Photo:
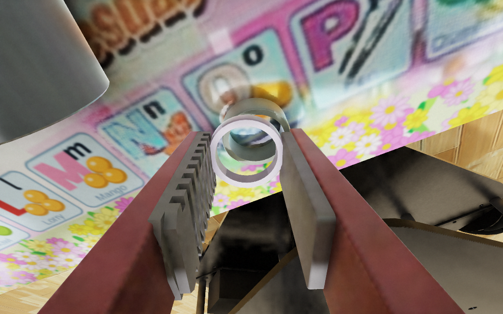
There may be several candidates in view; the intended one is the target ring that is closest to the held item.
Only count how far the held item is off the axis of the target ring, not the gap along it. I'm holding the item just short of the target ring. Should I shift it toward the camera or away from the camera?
I should shift it away from the camera.

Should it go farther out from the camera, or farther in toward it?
Farther out from the camera, 0.7 mm.

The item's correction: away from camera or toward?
Away from the camera.

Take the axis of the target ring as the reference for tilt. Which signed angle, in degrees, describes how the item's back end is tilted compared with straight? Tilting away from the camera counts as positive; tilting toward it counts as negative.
-14°

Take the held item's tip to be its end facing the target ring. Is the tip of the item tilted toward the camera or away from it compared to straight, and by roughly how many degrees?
Away from the camera, 14°

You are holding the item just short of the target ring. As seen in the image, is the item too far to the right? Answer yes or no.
No
